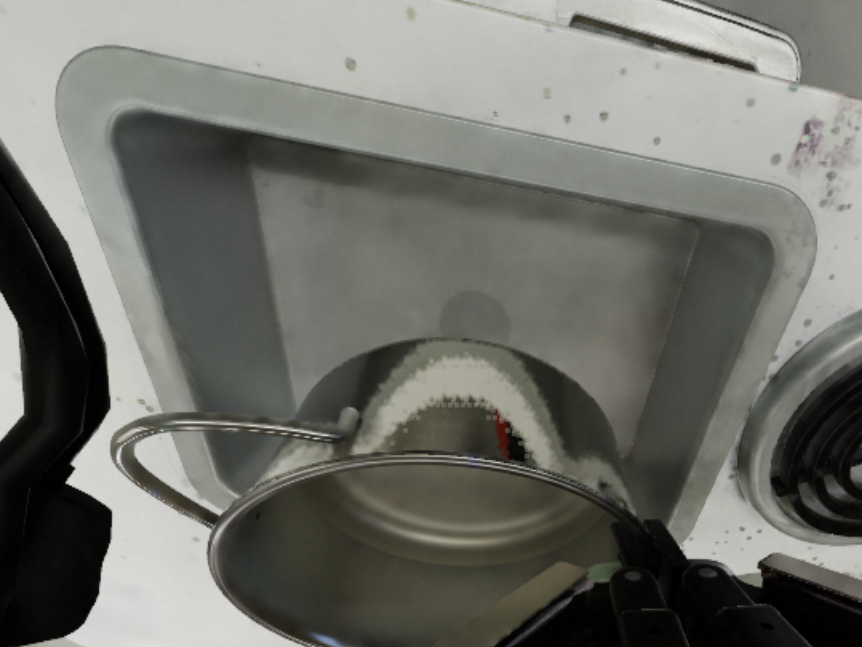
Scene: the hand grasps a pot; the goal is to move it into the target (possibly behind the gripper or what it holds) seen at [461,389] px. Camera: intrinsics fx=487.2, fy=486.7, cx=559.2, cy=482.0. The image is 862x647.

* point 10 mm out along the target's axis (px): [458, 400]

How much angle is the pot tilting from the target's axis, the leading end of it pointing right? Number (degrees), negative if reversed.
-5

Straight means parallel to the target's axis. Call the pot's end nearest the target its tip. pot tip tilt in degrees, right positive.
-5
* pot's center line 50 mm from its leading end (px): [453, 566]

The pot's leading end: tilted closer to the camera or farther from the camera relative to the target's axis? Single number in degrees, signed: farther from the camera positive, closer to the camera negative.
-11

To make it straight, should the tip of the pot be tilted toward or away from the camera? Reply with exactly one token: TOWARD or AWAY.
AWAY

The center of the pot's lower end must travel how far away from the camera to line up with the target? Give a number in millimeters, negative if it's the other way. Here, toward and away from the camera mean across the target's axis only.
-11

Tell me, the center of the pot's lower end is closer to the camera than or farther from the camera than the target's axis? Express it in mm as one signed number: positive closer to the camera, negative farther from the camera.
-11
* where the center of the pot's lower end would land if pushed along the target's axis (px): [473, 414]
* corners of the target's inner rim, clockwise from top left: [92, 97], [791, 234], [659, 545], [223, 500]

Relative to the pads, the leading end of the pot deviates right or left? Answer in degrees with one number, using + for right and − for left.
0
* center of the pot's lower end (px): [464, 454]
